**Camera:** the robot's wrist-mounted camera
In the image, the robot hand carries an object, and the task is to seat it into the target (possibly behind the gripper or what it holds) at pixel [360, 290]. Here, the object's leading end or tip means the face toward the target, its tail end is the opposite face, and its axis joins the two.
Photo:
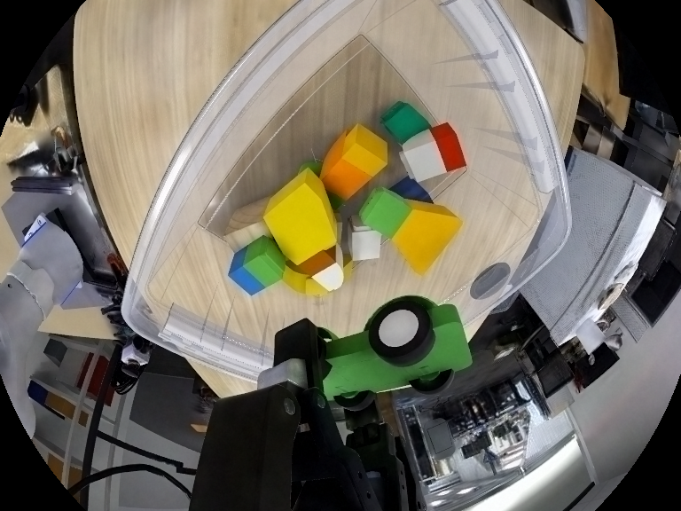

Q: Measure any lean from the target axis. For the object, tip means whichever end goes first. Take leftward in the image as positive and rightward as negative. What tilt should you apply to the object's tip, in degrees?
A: 9°
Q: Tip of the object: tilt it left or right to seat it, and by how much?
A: Left by 9°
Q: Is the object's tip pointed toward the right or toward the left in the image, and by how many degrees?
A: Toward the right, 9°
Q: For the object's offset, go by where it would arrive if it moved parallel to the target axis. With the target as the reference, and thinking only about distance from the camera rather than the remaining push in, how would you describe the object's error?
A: Further from the camera than the target
